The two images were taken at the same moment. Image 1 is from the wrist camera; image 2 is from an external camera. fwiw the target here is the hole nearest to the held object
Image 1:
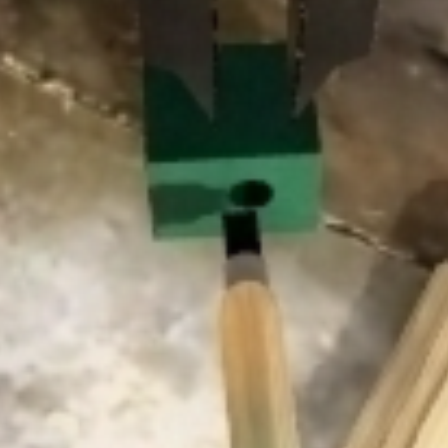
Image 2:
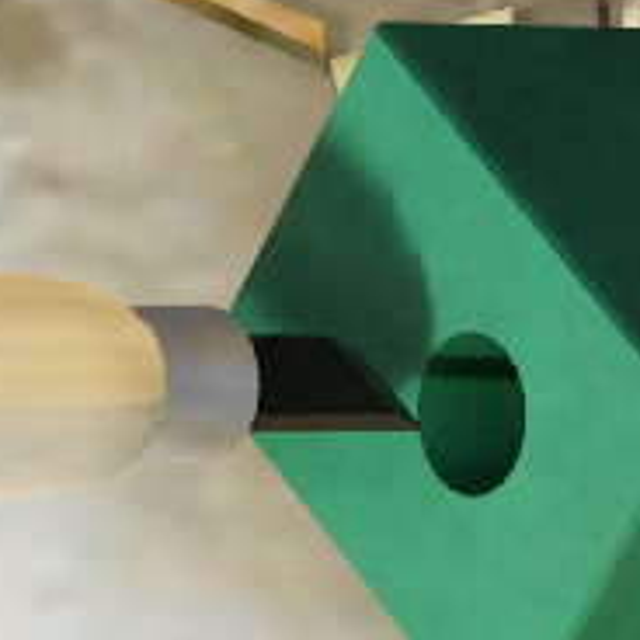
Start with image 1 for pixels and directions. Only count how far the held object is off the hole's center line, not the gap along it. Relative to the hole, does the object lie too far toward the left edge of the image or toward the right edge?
It lies too far toward the left edge.
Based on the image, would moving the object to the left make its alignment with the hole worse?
Yes
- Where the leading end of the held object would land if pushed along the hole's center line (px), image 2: (447, 386)
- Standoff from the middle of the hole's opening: 4 mm
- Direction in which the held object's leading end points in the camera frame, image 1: [-0.10, -0.77, 0.63]
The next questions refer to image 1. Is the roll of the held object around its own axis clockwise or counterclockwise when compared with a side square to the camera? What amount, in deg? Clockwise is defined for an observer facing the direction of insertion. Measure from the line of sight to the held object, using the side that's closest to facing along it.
Can't tell exactly from this view: probably between 9 degrees clockwise and 30 degrees counterclockwise. I'd look again from closer, or from another side.
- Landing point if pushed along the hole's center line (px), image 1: (238, 195)
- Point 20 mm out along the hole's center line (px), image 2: (194, 419)
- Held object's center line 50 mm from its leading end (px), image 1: (262, 427)
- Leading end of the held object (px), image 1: (239, 211)
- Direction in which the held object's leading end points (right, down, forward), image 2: [0.68, -0.05, 0.73]
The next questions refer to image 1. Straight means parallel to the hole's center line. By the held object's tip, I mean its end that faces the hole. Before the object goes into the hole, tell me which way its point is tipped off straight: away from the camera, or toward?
Away
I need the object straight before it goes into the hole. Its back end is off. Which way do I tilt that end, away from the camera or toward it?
Away from the camera.
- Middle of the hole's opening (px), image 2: (471, 414)
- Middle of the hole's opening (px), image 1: (250, 194)
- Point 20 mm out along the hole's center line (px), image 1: (257, 276)
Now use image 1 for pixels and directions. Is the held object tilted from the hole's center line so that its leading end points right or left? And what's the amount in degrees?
Left, 1 degree
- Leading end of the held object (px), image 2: (394, 387)
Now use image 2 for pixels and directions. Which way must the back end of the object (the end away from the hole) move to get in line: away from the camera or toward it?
Away from the camera
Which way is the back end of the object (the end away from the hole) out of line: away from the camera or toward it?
Toward it
